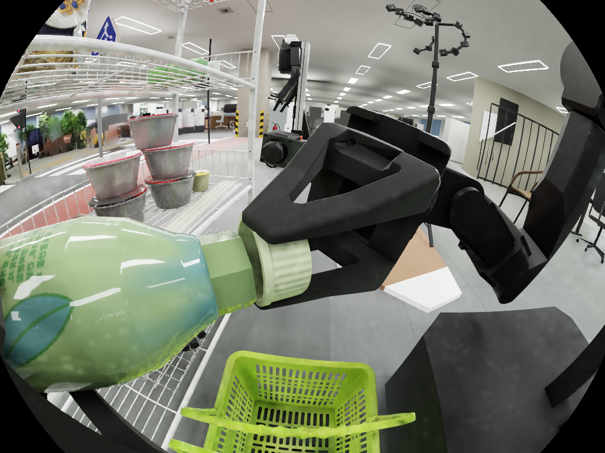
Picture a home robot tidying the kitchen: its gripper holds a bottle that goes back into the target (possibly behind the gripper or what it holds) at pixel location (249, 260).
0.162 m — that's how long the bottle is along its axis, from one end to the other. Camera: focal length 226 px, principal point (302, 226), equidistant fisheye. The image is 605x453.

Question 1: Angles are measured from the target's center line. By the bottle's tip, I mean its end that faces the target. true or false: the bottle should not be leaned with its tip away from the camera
true
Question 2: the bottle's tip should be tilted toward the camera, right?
yes
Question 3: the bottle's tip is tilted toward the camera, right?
no
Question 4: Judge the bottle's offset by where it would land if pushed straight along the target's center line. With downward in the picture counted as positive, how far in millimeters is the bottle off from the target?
+2.1 mm
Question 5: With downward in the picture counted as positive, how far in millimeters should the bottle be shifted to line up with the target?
-2.1 mm
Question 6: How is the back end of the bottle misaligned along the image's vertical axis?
Tilted down
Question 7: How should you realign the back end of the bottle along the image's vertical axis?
Tilt it up
